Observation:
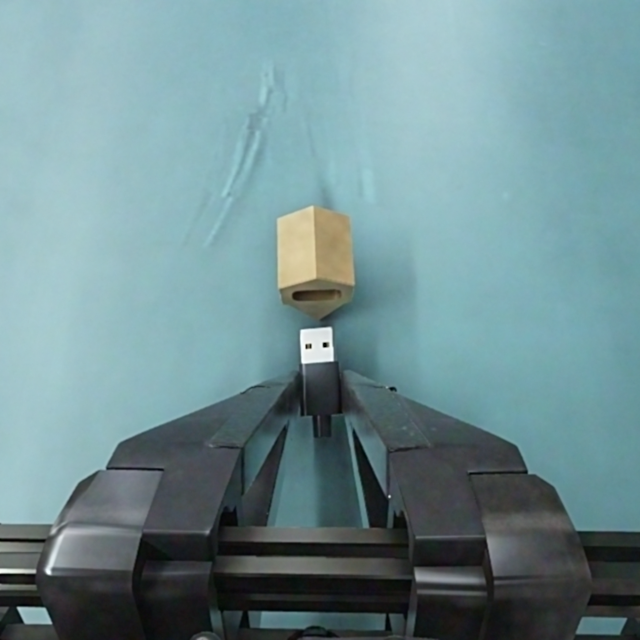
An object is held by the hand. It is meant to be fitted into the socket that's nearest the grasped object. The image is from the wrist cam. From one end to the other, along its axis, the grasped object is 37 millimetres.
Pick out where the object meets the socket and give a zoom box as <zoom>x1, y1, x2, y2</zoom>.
<zoom>180, 260, 420, 500</zoom>
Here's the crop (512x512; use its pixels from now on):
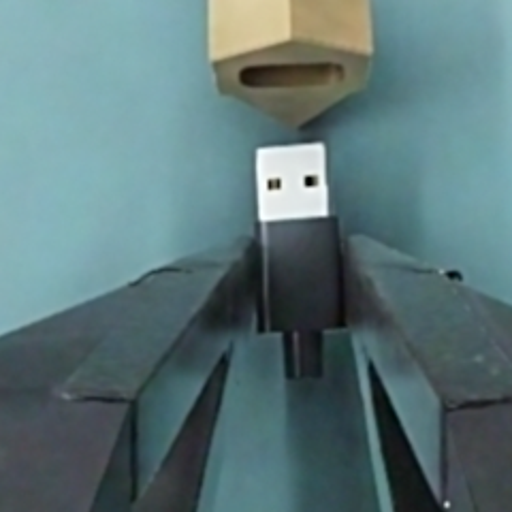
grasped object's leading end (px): (293, 149)
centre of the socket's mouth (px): (291, 75)
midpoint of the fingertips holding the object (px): (300, 262)
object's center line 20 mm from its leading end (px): (299, 270)
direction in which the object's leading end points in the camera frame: [-0.05, -0.97, 0.24]
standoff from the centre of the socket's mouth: 9.9 mm
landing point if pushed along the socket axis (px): (291, 93)
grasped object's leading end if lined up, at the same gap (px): (294, 133)
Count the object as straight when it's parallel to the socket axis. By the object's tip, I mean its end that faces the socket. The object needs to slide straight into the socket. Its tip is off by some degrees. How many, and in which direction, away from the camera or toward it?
5 degrees, toward the camera.
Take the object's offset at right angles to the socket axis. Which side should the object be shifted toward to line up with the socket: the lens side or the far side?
the lens side
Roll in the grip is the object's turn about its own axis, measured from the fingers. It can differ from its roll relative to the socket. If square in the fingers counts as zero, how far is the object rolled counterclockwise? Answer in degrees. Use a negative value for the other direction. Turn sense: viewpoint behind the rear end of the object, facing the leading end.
9
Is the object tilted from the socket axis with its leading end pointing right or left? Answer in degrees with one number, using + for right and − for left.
-1
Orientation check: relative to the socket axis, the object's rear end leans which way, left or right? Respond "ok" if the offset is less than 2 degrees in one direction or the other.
ok
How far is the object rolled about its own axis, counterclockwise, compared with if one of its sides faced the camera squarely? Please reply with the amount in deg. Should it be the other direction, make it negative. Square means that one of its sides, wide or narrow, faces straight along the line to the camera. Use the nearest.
10
